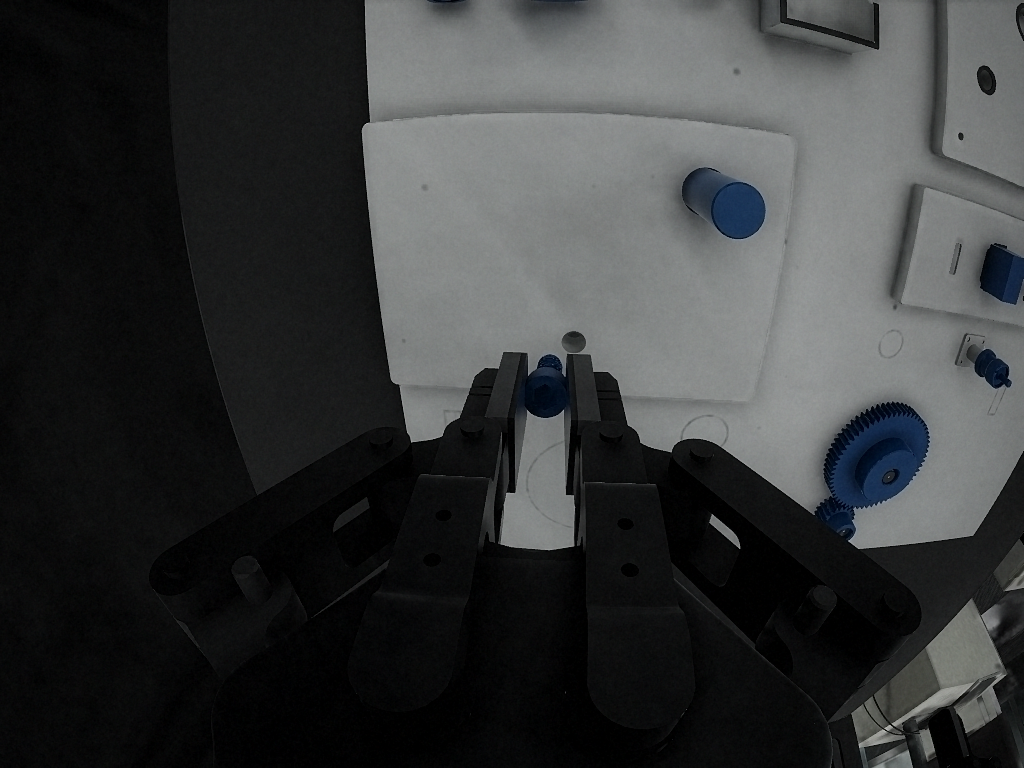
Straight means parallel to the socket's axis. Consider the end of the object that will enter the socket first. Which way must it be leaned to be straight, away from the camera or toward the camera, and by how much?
Toward the camera, 10°
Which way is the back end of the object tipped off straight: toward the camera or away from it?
The back end is tipped toward the camera.
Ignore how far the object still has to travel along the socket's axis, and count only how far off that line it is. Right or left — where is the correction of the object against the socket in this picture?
Right
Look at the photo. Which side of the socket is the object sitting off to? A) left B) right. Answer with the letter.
A
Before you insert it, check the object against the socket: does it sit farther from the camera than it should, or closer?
Closer
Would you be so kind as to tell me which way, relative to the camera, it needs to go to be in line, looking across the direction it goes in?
Away from the camera
